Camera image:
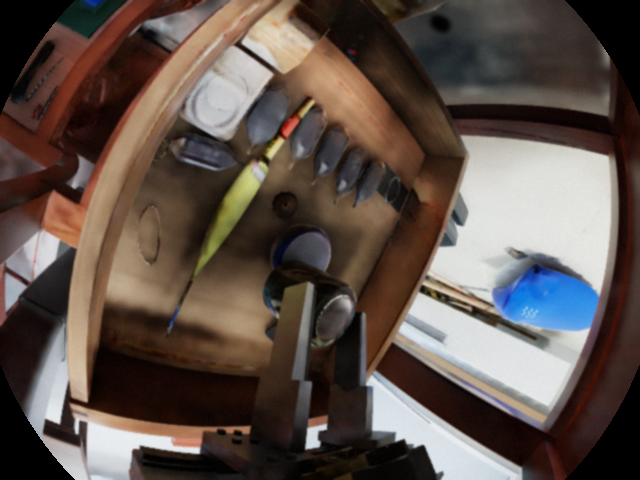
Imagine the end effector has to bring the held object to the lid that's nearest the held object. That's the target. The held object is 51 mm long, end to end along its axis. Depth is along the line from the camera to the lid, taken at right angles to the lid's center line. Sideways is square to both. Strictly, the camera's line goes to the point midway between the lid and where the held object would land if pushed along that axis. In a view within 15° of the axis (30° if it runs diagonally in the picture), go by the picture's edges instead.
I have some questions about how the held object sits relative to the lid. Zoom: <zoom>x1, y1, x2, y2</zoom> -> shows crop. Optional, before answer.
<zoom>190, 190, 350, 350</zoom>
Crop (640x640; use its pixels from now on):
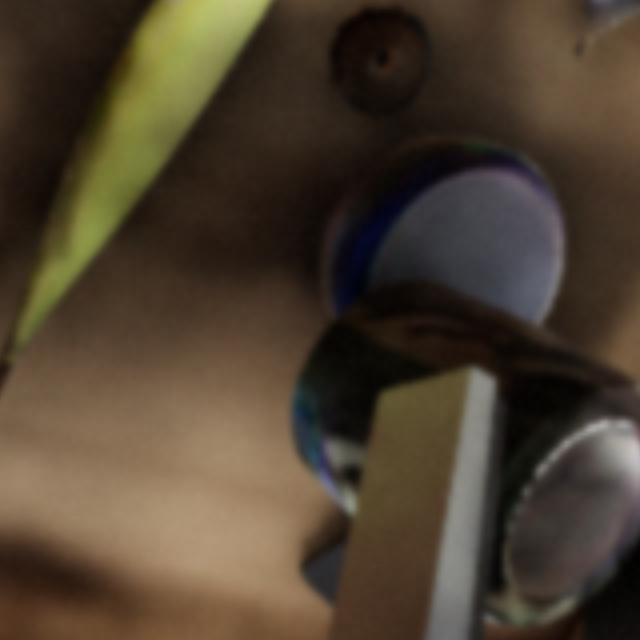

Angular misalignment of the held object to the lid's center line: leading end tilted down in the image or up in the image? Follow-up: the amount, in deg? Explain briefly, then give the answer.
Leading end at (384, 383)
50 mm back along its center line: (583, 498)
If it were straight, that would be at (563, 539)
The difference has a component of 45.6 px up in the image
At about 7.72 px/mm, that's 45.6 / 7.72 = 5.9 mm
Its rear end leans asin(5.9 / 50) = 7° that way, so its leading end points down in the image
Final answer: 7° down

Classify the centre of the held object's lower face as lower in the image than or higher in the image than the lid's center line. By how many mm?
23.5 mm lower

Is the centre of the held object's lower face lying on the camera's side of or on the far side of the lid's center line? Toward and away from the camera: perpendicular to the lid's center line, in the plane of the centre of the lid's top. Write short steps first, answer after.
Leading end at (384, 383), lid at (466, 274)
Gap along the axis ≈ 4.4 mm
Pushed straight on, it lands at (373, 373)
Its miss has a component of 16.4 px towards the camera
Scale that way ≈ 4.63 px/mm
Offset = 16.4 / 4.63 = 3.5 mm
Final answer: camera's side

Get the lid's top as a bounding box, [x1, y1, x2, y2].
[353, 152, 567, 390]

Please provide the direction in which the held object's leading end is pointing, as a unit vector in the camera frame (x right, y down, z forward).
[-0.62, -0.15, 0.77]

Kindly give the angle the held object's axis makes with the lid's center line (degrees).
7
